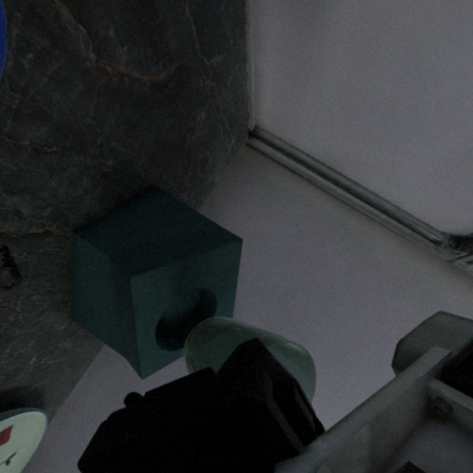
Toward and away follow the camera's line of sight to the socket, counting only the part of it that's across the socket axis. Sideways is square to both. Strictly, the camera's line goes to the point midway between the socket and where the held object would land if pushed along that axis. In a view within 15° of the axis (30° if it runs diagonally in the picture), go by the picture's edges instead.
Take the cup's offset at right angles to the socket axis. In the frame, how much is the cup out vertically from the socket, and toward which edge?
2 mm, toward the bottom edge

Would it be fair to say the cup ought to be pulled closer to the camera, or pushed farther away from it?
pulled

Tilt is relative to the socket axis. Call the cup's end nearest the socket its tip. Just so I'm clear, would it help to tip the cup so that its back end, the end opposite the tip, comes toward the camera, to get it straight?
No
